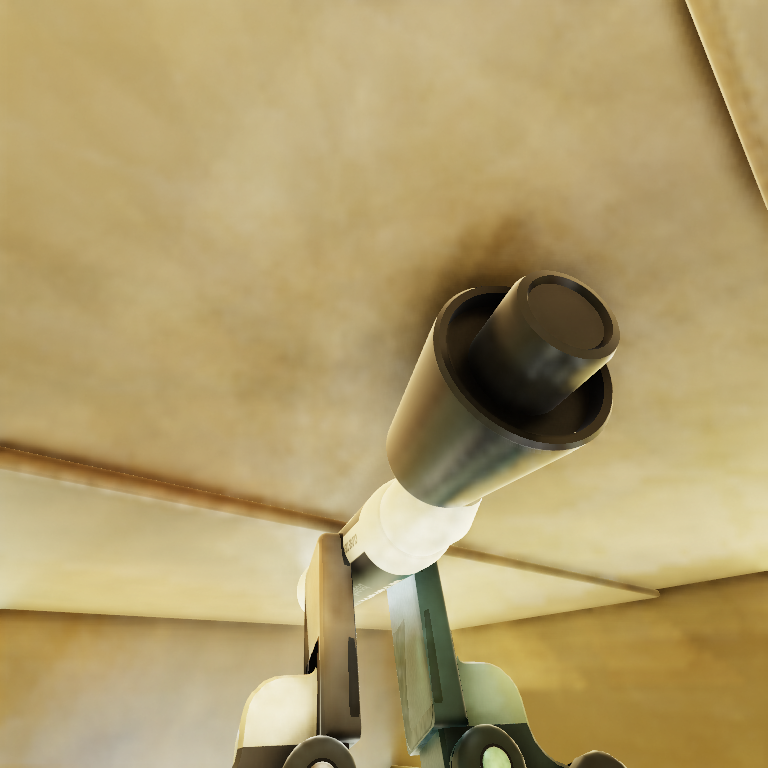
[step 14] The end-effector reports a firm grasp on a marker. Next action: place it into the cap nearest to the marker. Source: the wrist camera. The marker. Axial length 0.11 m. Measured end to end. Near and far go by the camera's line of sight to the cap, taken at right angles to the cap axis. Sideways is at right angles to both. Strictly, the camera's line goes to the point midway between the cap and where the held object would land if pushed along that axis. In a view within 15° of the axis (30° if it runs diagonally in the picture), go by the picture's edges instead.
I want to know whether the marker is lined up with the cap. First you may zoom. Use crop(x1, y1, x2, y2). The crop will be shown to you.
crop(260, 270, 600, 610)
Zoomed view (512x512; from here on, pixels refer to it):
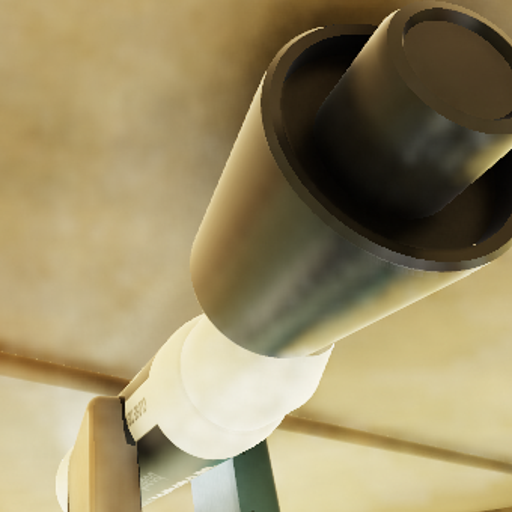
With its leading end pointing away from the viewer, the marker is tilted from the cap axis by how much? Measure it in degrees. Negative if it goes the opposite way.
1
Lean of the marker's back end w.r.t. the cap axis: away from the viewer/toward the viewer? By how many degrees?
1° toward
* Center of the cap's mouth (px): (269, 276)
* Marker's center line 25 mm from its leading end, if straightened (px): (224, 384)
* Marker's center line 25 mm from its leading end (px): (219, 383)
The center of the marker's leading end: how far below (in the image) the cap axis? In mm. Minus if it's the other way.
4.8
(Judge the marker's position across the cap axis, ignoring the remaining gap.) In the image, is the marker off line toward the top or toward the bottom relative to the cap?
Toward the bottom
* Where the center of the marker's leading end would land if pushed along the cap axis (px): (329, 293)
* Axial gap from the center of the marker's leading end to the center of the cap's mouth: 6.2 mm
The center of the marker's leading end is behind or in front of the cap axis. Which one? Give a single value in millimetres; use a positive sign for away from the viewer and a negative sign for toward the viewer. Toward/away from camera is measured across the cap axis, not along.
3.5
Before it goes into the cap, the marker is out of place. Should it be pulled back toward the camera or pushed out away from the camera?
Pulled back
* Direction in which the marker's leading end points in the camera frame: [0.29, -0.52, -0.80]
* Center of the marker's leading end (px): (302, 316)
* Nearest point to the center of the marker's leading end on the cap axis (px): (246, 301)
